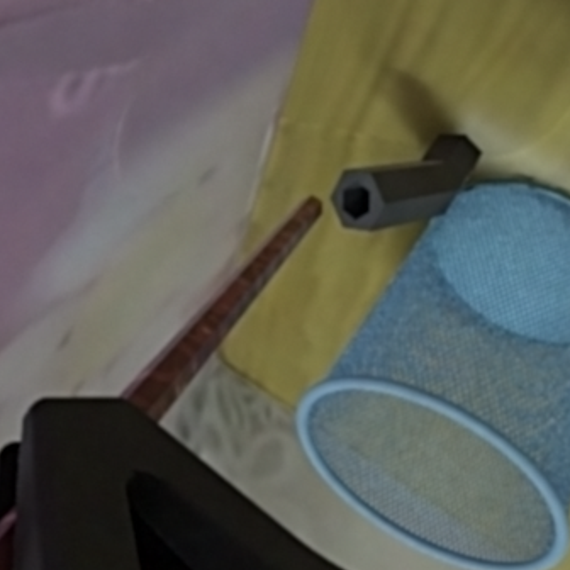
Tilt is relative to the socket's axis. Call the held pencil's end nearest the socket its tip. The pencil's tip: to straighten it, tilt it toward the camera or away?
Toward, by 26°.
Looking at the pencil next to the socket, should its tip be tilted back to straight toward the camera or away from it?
Its tip should be tilted back toward the camera.
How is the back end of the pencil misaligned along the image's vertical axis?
Tilted down
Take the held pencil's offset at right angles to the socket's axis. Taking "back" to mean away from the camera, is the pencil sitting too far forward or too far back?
too far back
